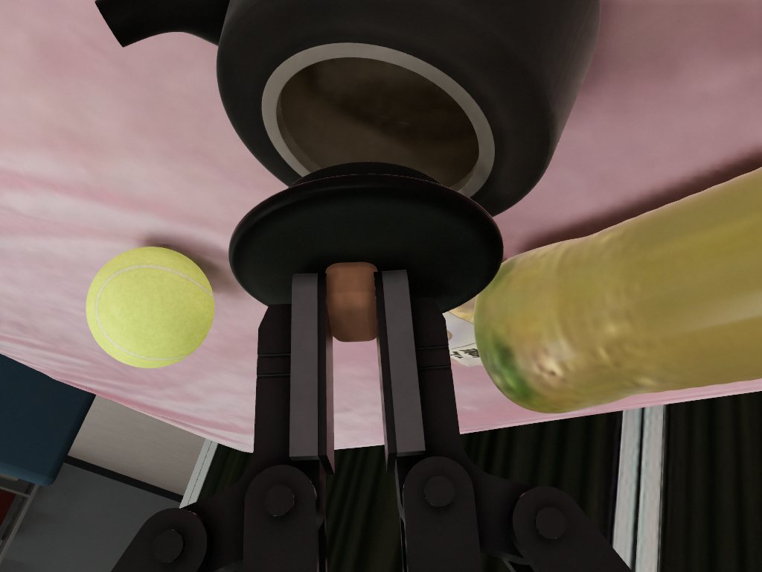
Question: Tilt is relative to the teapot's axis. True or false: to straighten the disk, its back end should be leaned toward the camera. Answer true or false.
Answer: false

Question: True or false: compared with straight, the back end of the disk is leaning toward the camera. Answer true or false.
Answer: true

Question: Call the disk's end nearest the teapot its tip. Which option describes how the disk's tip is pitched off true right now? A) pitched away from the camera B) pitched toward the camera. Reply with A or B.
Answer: A

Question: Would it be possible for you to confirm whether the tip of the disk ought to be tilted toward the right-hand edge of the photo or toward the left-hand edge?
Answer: It ought to be tilted toward the right-hand edge.

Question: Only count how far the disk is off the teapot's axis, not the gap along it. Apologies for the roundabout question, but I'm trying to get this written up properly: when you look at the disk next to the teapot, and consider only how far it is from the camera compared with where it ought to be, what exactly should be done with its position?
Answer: Move it closer to the camera

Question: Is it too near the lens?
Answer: No

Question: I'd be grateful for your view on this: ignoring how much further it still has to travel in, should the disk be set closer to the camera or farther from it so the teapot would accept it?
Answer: closer

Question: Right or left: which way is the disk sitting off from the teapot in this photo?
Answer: right

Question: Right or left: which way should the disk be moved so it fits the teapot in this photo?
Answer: left

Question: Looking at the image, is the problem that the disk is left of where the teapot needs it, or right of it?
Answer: It's right of it.
